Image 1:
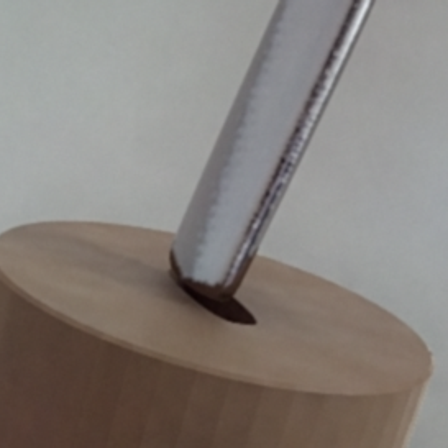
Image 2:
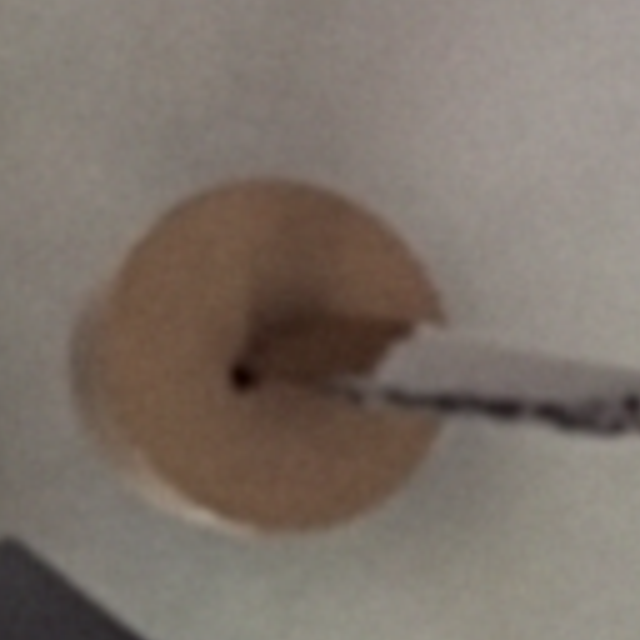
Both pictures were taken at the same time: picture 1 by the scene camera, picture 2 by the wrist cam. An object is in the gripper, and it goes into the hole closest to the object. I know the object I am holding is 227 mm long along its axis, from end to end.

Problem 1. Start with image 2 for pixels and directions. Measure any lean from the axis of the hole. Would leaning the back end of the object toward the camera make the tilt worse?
No
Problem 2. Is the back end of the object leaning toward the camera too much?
No
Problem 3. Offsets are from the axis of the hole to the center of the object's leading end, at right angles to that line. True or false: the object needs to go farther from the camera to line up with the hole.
True
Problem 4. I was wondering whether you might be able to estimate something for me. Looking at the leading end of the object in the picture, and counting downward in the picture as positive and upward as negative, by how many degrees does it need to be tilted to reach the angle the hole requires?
+10°
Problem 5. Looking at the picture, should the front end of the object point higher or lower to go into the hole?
lower
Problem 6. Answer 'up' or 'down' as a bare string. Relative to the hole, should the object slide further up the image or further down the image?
down
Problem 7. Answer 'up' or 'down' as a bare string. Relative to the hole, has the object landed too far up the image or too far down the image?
up
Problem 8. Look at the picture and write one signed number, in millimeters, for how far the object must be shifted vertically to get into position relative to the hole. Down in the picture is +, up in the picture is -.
+2.9 mm
